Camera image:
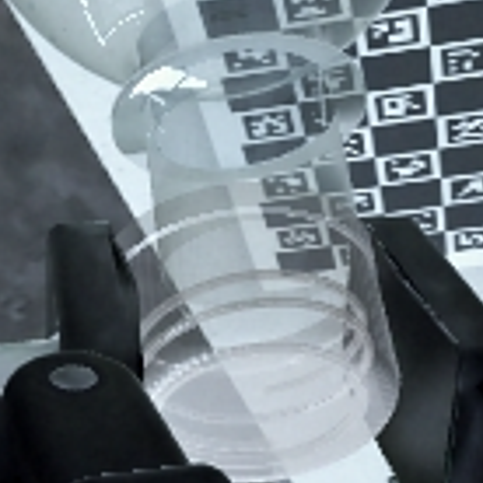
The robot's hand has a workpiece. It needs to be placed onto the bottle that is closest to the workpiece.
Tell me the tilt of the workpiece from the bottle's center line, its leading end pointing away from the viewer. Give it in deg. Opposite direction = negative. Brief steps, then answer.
If it were straight, the workpiece would be seen about 64° from end-on
It's seen about 54° from end-on
Its back end leans 64 - 54 = 10° toward the viewer, so its leading end points away from the viewer
Answer: 10
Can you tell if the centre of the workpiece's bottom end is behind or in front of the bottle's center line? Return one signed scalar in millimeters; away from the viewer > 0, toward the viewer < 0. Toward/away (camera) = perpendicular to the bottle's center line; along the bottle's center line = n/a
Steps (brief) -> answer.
Leading end at (234, 270), bottle at (240, 128)
Gap along the axis ≈ 19.9 mm
Pushed straight on, it lands at (213, 122)
Its miss has a component of 9.5 px toward the viewer
Scale that way ≈ 4.29 px/mm
Offset = 9.5 / 4.29 = 2.2 mm
Answer: -2.2
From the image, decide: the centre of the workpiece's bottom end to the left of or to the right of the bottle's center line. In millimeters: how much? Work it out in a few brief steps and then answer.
Leading end at (234, 270), bottle at (240, 128)
Gap along the axis ≈ 19.9 mm
Pushed straight on, it lands at (213, 122)
Its miss has a component of 26.1 px to the left
Scale that way ≈ 8.35 px/mm
Offset = 26.1 / 8.35 = 3.1 mm
Answer: 3.1 mm left
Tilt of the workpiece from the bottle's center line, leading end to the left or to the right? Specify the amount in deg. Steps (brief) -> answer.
Leading end at (234, 270)
10 mm back along its center line: (246, 343)
If it were straight, that would be at (246, 351)
The difference has a component of 1.4 px to the right
At about 9.17 px/mm, that's 1.4 / 9.17 = 0.2 mm
Its back end leans asin(0.2 / 10) = 1° that way, so its leading end points to the left
Answer: 1 degree left
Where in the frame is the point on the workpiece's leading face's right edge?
(372, 249)
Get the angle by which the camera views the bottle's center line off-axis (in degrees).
59
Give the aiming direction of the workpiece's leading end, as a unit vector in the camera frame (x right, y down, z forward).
[-0.04, -0.76, 0.65]
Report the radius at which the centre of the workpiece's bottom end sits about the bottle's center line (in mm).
3.8
